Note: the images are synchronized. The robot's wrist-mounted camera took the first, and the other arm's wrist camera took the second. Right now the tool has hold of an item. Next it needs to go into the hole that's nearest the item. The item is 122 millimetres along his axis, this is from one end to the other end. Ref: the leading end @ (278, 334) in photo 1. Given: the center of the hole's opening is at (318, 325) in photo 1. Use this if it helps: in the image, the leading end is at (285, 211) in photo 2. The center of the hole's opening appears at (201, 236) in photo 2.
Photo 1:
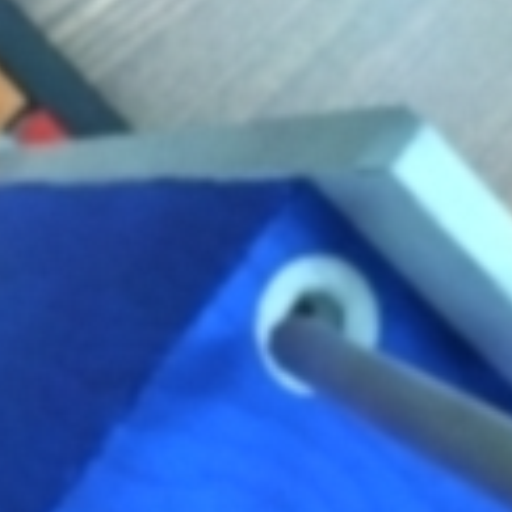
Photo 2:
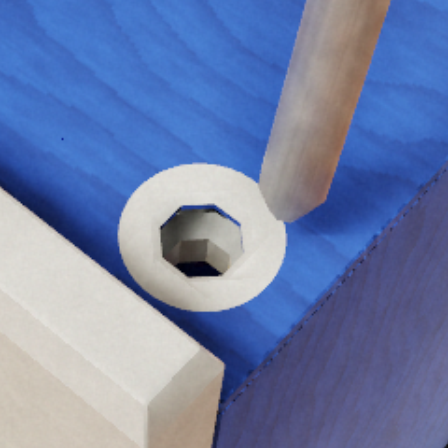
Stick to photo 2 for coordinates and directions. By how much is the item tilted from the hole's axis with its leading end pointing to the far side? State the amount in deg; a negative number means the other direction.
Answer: -8
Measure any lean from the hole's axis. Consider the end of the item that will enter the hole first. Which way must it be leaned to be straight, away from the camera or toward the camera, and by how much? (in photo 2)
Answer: Away from the camera, 8°
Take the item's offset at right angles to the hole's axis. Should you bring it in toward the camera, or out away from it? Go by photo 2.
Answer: In toward the camera
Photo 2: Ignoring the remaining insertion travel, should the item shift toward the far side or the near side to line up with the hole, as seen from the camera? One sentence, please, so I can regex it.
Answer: It should shift toward the near side.
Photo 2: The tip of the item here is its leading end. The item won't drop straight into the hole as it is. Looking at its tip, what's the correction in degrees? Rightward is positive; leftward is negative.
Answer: +3°
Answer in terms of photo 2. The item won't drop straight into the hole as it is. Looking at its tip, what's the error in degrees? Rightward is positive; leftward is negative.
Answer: -3°
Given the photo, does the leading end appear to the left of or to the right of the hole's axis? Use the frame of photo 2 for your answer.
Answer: right
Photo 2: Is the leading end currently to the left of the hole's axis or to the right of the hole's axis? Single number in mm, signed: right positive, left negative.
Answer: +8
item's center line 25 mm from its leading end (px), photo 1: (362, 382)
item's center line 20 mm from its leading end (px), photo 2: (320, 90)
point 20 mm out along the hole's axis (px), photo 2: (212, 142)
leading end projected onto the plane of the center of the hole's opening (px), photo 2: (280, 232)
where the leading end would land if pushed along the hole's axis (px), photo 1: (261, 331)
